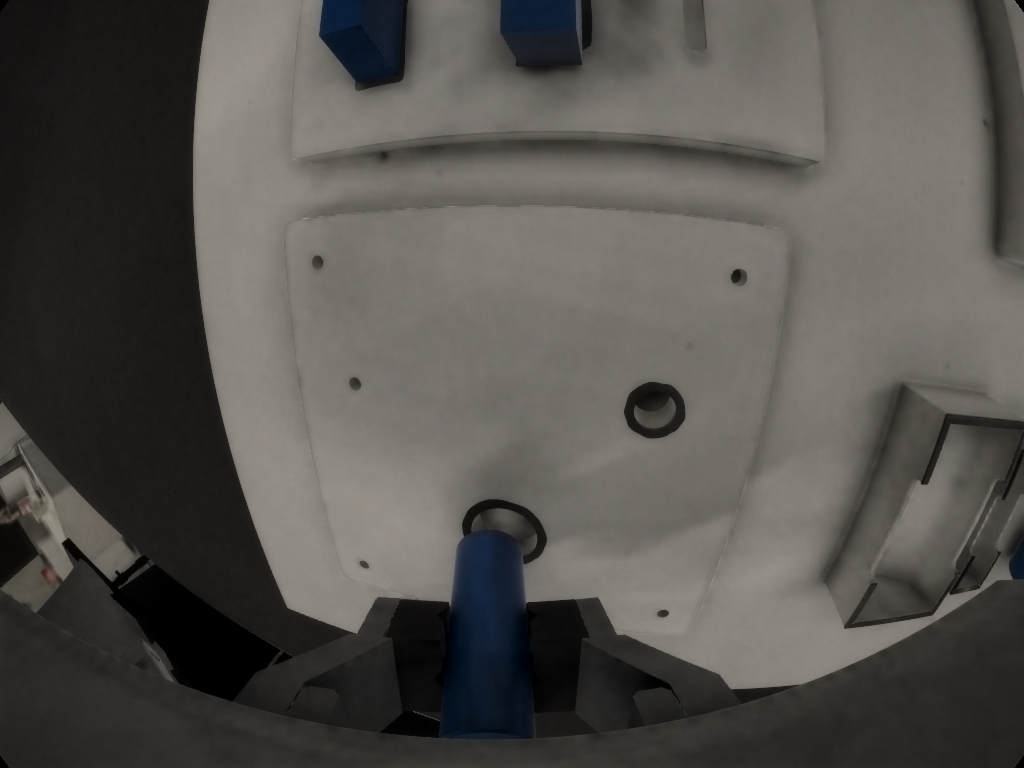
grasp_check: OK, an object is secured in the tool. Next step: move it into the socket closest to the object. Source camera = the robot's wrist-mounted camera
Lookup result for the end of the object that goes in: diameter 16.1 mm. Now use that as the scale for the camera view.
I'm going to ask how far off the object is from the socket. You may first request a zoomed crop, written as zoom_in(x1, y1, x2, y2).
zoom_in(230, 378, 620, 768)
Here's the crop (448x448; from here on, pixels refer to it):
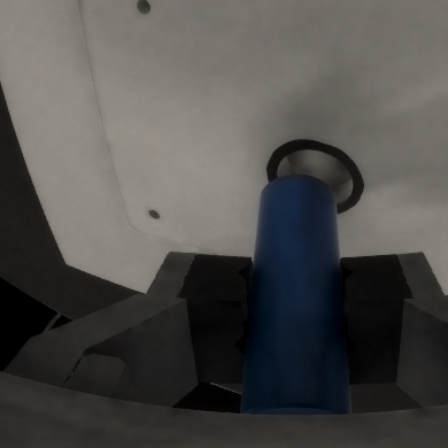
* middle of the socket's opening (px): (314, 180)
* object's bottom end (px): (297, 200)
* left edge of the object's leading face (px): (260, 193)
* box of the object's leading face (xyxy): [259, 172, 335, 226]
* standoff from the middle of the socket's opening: 0.70 cm
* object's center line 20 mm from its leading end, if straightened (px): (270, 270)
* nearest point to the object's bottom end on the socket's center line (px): (307, 201)
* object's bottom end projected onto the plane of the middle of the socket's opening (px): (305, 180)
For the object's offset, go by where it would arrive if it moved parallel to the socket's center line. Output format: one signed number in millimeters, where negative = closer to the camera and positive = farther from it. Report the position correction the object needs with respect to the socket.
-0.9
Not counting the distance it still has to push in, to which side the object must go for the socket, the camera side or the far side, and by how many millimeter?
To the camera side, 0.9 mm.
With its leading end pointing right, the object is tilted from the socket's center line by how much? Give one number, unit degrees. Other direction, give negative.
-14
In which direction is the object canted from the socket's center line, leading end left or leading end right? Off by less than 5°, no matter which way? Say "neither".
left
